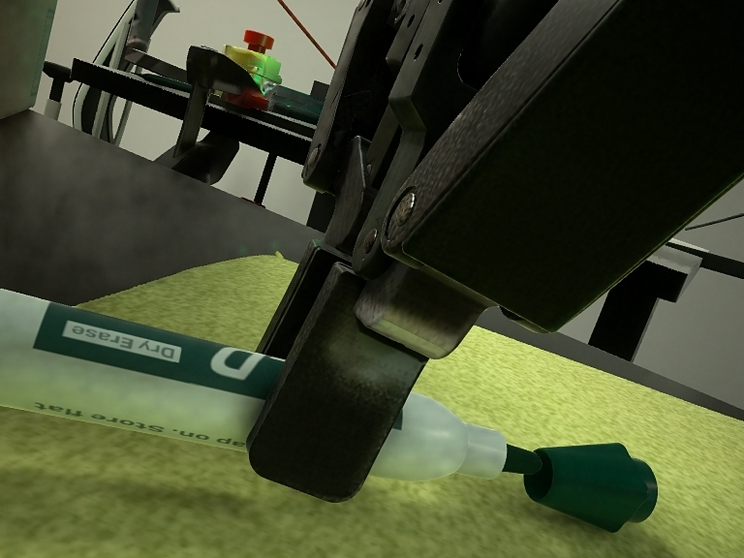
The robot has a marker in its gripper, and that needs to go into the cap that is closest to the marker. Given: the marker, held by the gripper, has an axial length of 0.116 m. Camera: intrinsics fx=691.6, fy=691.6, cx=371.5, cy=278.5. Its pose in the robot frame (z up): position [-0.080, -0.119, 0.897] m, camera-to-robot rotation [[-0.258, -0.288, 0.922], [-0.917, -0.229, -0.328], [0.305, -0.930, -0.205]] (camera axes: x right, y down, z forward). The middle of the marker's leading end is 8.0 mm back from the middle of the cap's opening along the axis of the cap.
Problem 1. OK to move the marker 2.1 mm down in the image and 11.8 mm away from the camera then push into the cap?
No. Tilt the marker's back end 2° down in the image, pivoting on its leading end. Then make that move, and guide it straight in.
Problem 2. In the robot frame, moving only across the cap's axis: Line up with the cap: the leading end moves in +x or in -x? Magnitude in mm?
+x, 9.6 mm
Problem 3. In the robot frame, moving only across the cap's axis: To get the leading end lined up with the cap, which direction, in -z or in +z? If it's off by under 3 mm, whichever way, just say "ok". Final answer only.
-z
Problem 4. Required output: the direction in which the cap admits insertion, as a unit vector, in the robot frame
[0.00, -1.00, 0.00]
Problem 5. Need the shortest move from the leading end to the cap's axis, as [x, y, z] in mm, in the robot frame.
[9.6, 0.0, -7.1]
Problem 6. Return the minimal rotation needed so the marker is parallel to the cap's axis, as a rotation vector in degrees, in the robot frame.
[-3, 0, 0]
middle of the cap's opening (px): (538, 474)
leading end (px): (540, 465)
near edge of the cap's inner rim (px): (552, 477)
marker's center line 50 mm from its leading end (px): (322, 417)
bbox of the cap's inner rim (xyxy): [524, 450, 552, 499]
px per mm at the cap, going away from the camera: 2.6
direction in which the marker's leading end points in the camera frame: [0.90, 0.27, 0.34]
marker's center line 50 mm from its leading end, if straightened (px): (317, 427)
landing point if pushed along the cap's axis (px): (571, 470)
